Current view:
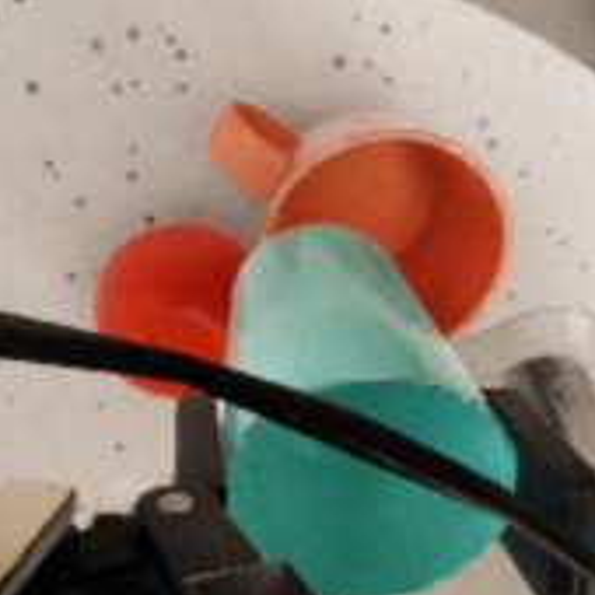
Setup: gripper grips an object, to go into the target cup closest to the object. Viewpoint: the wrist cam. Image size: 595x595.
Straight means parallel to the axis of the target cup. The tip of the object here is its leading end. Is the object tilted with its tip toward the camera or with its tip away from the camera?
It's tilted 4° with its tip toward the camera.

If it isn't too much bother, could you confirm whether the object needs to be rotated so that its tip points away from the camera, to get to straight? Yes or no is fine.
Yes

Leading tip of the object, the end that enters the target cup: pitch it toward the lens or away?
Away

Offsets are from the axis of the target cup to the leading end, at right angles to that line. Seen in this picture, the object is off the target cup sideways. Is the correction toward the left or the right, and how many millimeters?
Toward the right, 17 mm

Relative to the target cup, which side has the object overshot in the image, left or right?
Left

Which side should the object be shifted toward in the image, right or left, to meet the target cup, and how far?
Right, 17 mm
